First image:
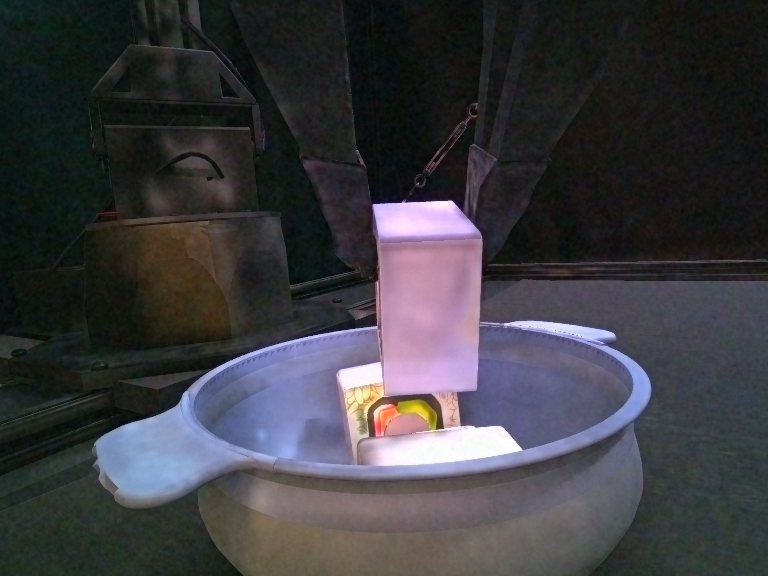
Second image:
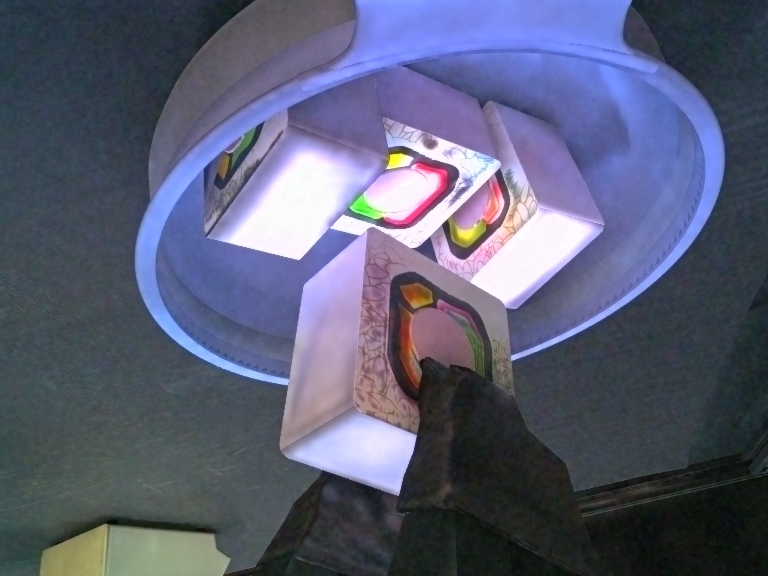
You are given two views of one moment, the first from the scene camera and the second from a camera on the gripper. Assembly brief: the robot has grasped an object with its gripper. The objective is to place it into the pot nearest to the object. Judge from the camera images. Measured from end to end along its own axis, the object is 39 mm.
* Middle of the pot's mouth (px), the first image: [408, 369]
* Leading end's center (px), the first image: [421, 358]
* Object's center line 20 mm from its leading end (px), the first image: [420, 289]
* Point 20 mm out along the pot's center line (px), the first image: [403, 299]
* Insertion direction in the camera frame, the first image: [0.08, 0.99, 0.14]
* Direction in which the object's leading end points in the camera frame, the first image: [0.03, 0.93, 0.36]
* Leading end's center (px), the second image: [406, 291]
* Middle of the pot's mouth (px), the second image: [432, 272]
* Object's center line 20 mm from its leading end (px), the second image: [404, 372]
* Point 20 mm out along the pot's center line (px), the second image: [452, 354]
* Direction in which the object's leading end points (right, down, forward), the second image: [0.04, -0.78, 0.63]
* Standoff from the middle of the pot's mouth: 4.4 mm
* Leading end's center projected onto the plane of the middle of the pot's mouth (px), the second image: [402, 273]
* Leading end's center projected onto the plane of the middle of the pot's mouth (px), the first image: [422, 374]

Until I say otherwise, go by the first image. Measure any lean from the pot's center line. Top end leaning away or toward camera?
toward

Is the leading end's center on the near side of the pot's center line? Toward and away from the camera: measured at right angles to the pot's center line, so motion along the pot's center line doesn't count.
Yes

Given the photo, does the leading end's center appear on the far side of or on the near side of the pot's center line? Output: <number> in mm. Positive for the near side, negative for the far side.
5.5

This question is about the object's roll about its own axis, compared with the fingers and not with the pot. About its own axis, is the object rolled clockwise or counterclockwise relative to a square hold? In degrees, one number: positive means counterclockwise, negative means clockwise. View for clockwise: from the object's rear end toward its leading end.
-1

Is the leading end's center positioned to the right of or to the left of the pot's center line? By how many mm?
3.7 mm right

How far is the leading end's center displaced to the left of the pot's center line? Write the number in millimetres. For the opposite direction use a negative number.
-3.7

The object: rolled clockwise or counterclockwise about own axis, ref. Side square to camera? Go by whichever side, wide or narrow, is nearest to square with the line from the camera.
Counterclockwise

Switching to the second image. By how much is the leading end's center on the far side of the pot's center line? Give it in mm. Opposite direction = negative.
-2.2

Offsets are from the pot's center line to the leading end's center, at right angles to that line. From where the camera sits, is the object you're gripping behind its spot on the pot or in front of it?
In front
